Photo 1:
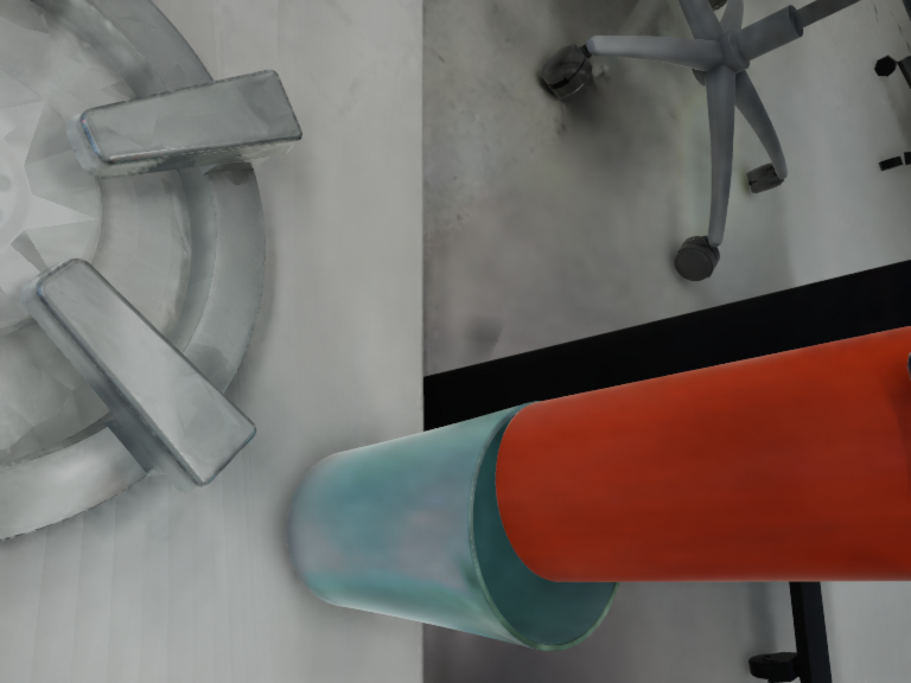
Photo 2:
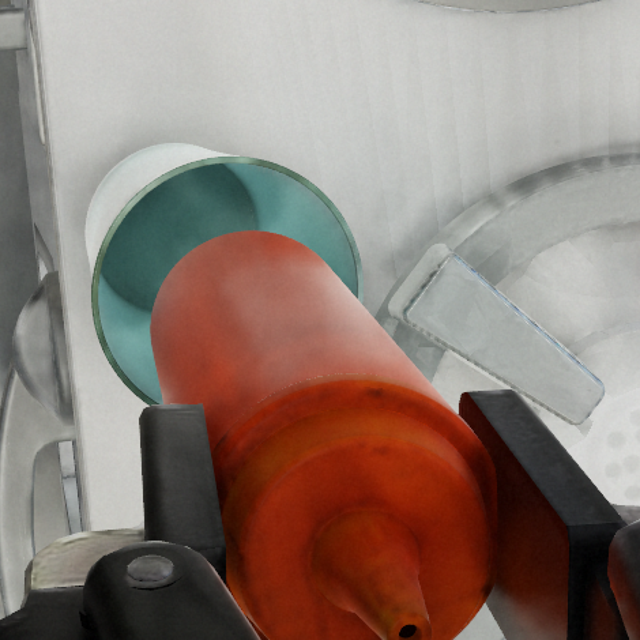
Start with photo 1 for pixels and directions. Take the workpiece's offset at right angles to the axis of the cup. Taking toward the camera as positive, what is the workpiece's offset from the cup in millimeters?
2 mm

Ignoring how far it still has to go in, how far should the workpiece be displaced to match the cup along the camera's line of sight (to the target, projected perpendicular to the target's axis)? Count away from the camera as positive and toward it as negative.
+2 mm

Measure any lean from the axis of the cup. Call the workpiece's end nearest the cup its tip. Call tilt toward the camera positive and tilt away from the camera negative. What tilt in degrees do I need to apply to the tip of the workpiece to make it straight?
-4°

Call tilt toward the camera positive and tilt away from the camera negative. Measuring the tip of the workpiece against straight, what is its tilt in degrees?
+4°

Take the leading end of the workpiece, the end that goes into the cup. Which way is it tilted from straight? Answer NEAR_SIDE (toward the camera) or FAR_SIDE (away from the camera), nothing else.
NEAR_SIDE

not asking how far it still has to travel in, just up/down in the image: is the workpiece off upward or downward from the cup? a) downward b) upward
b

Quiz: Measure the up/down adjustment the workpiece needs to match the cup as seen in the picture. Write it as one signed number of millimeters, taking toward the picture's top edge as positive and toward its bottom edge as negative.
-6 mm

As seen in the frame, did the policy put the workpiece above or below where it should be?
Above

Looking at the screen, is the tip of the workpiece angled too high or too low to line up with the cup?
Too low

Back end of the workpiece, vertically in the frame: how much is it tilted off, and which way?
2°, up

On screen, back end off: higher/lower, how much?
Higher, 2°
